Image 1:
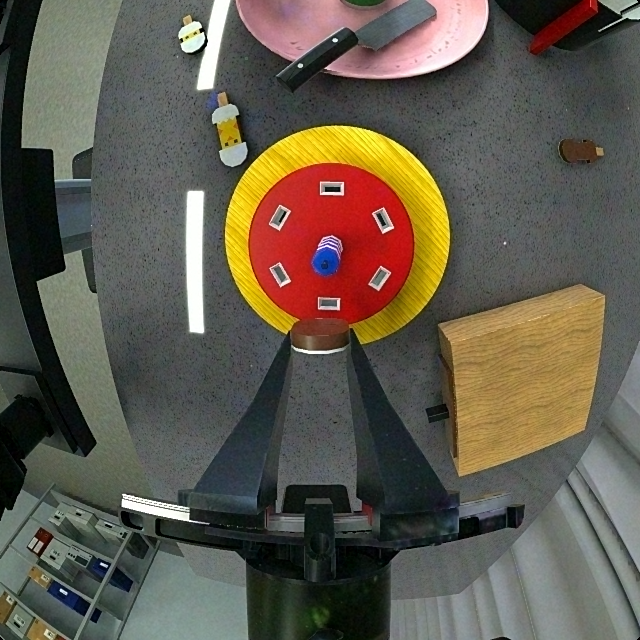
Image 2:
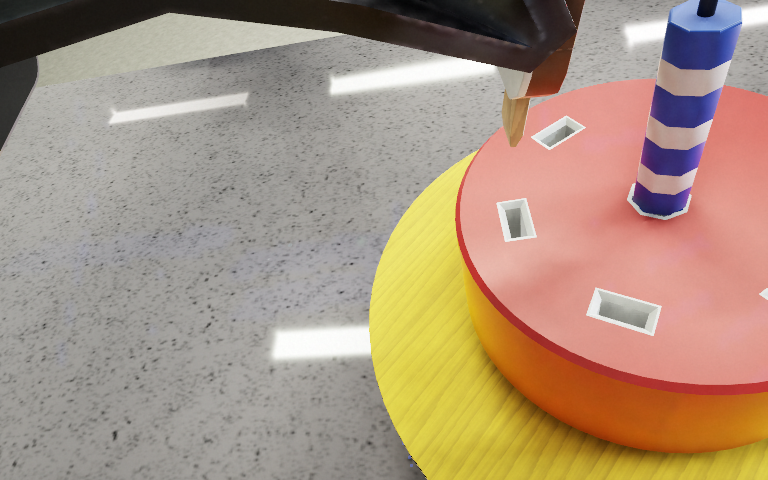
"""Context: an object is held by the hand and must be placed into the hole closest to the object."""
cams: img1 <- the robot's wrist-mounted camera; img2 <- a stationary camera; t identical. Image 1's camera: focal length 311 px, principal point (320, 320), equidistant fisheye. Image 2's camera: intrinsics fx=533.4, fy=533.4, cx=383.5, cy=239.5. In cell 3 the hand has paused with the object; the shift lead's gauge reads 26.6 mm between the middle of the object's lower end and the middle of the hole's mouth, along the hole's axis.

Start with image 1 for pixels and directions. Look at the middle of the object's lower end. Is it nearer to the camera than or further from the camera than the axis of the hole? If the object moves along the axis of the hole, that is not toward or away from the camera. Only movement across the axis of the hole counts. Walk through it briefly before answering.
Image 1: leading end at (323, 319), hole at (328, 303)
Image 2: leading end at (509, 137), hole at (515, 219)
Let g be the gap along the axis, d the offset away from image 1's camera, and s the offset to the right in image 1
s ≈ -2.0 mm
In image 1 it looks 9.1 mm out along the axis: 0.31 g + 0.95 d + 0.02 s = 9.1
In image 2 it looks 18.9 mm out along the axis: 0.66 g - 0.03 d - 0.76 s = 18.9
Solving: g = 26.4 mm, d = 1.0 mm
Answer: Further
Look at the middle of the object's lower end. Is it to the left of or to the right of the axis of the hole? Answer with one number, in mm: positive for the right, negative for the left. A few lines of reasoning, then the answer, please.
Leading end at (323, 319), hole at (328, 303)
Gap along the axis ≈ 26.6 mm
Pushed straight in, it lands at (325, 304)
Its miss has a component of 3.2 px to the left
Scale that way ≈ 1.57 px/mm
Offset = 3.2 / 1.57 = 2.0 mm
Answer: -2.0
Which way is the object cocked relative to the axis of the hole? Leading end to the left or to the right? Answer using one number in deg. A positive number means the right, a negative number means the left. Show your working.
Leading end at (323, 319)
30 mm back along its center line: (320, 333)
If it were straight, that would be at (319, 342)
The difference has a component of 0.3 px to the right
At about 2.14 px/mm, that's 0.3 / 2.14 = 0.1 mm
Its back end leans asin(0.1 / 30) = 0° that way
Answer: 0
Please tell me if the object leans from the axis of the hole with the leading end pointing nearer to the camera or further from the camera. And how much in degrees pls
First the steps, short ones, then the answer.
If it were straight, the object would be seen about 21° from end-on
It's seen about 12° from end-on
Its back end leans 21 - 12 = 9° nearer to the camera, so its leading end points further from the camera
Answer: Further, 9 degrees
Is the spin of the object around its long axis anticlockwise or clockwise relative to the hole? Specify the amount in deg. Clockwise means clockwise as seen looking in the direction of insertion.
Anticlockwise, 3 degrees
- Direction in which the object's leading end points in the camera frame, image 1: [0.04, -0.21, 0.98]
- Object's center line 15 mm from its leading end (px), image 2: (519, 81)
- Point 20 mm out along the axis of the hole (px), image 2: (514, 163)
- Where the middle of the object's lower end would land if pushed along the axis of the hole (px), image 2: (512, 213)
